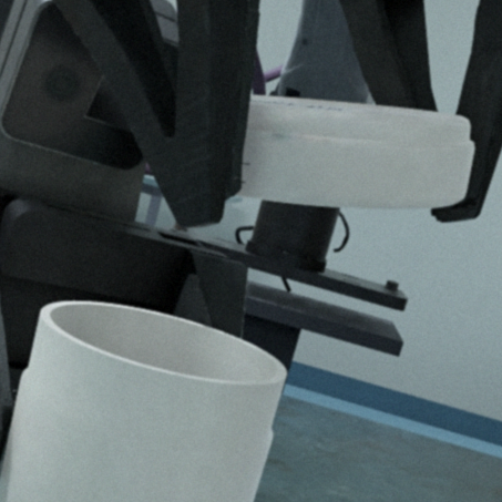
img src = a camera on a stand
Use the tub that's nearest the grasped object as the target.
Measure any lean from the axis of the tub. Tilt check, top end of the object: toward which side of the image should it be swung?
Right
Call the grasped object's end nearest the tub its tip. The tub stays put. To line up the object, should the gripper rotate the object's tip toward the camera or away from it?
Rotate the tip 7° toward the camera.
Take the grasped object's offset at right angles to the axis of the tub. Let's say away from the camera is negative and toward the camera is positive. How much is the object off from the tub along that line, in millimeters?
-5 mm
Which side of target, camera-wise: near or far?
Far.
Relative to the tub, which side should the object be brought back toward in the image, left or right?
Left
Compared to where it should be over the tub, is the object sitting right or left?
right
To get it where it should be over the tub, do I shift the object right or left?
left
